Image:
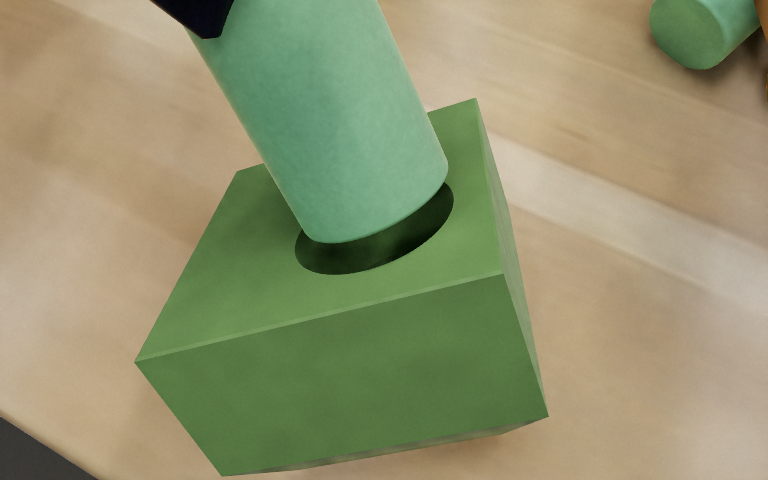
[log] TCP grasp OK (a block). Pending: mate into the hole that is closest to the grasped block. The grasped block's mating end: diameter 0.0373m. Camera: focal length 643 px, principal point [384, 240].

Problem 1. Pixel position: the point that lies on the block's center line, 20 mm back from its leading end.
[337, 123]
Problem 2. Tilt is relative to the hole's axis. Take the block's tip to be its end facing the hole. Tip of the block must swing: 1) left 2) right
1
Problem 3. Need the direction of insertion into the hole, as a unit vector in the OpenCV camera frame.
[0.34, 0.79, 0.51]
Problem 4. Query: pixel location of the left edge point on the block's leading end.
[305, 232]
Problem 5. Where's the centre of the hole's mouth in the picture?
[372, 220]
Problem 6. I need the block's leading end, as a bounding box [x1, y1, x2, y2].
[305, 153, 449, 245]
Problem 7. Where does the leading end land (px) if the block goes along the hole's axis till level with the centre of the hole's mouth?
[383, 214]
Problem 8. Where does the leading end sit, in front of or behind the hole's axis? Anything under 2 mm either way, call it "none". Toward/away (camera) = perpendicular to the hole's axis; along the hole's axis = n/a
none
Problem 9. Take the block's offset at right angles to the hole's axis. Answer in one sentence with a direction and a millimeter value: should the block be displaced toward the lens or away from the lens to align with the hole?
It should be displaced 0.8 mm toward the lens.
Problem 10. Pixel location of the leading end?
[375, 197]
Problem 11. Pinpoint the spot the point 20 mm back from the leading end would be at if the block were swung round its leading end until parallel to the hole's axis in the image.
[344, 121]
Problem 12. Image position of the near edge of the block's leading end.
[390, 229]
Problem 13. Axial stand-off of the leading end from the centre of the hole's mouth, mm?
5.0 mm
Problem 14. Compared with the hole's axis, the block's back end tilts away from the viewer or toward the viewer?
Away
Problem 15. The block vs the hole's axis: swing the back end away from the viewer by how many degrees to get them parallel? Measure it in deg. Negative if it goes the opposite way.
-3
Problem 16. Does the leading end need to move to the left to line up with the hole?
Yes
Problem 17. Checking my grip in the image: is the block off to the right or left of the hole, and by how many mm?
Right, 3.0 mm
